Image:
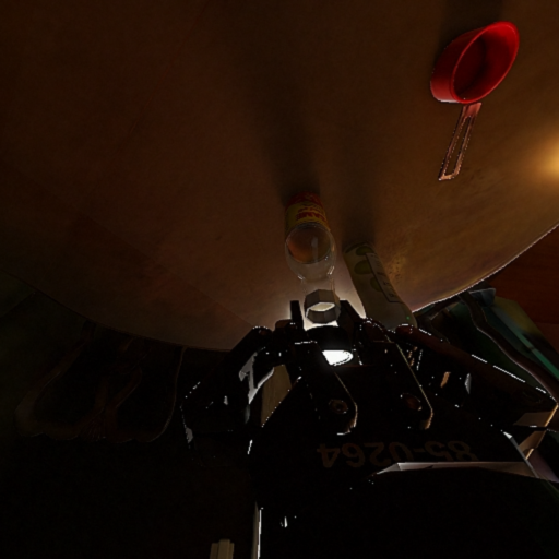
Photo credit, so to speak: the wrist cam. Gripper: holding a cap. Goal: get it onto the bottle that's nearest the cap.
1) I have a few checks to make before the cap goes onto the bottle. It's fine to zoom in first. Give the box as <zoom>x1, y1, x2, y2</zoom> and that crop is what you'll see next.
<zoom>250, 280, 360, 390</zoom>
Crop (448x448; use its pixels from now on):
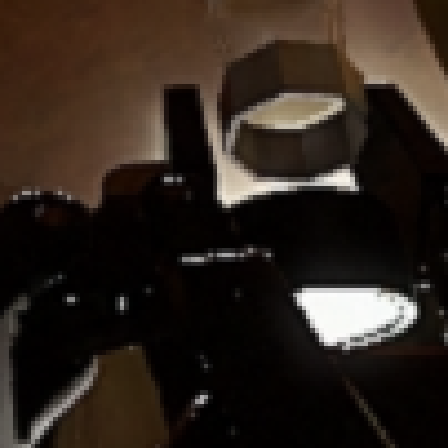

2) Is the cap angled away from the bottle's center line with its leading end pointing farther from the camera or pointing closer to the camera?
closer

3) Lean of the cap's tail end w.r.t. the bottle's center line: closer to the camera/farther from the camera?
farther

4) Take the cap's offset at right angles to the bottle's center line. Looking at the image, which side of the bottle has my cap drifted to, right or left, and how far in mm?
Left, 3.6 mm

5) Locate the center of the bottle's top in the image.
(299,141)

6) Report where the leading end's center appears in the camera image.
(294,227)

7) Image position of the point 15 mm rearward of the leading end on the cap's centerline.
(309,312)

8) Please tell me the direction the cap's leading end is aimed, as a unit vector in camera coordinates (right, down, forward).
[-0.03, -0.78, 0.63]

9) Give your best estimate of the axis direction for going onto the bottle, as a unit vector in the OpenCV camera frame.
[0.01, -0.68, 0.74]

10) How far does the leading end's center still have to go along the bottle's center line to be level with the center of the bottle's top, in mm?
18.4 mm

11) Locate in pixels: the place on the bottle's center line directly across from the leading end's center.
(314,223)

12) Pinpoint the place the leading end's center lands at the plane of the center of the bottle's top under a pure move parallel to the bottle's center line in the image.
(280,145)
